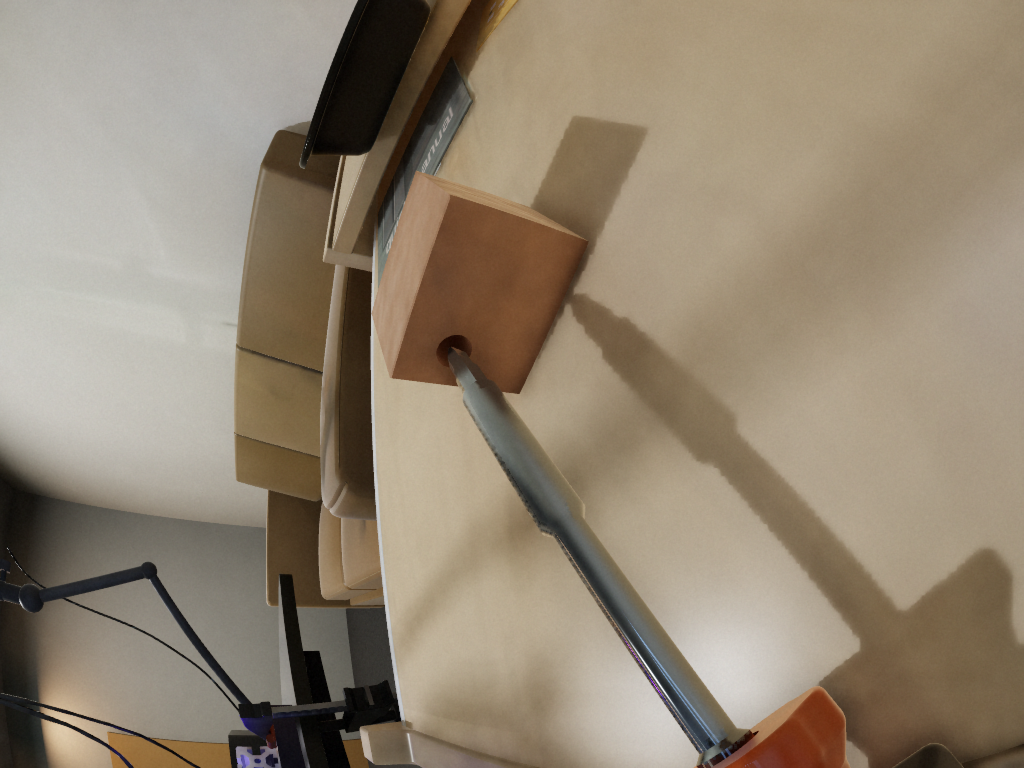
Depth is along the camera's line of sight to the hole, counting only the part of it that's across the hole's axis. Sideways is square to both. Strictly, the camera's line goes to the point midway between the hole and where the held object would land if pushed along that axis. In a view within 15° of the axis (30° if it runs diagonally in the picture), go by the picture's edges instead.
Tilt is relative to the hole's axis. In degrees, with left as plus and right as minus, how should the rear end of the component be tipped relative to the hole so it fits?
+2°

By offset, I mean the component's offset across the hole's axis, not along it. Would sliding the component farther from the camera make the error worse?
No
